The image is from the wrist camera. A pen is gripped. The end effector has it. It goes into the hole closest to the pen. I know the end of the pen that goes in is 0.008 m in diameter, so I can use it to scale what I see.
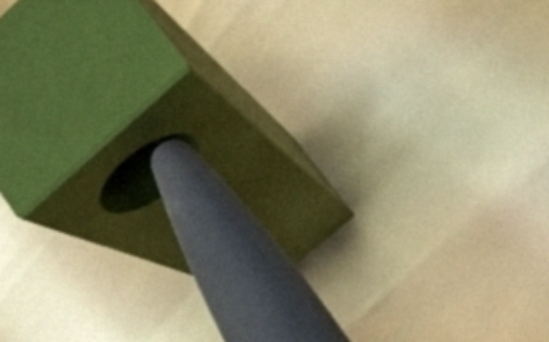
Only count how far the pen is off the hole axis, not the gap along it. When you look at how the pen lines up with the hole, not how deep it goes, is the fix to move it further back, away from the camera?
Yes

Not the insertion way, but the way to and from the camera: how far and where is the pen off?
7.4 mm too close to the camera

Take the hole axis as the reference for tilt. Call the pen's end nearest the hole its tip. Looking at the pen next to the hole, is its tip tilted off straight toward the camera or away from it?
Its tip is tilted off away from the camera.

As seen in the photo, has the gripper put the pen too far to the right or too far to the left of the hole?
It has put it too far to the right.

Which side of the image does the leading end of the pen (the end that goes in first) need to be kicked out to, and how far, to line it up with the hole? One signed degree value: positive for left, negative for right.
3°

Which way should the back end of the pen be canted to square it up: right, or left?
It should be canted right.
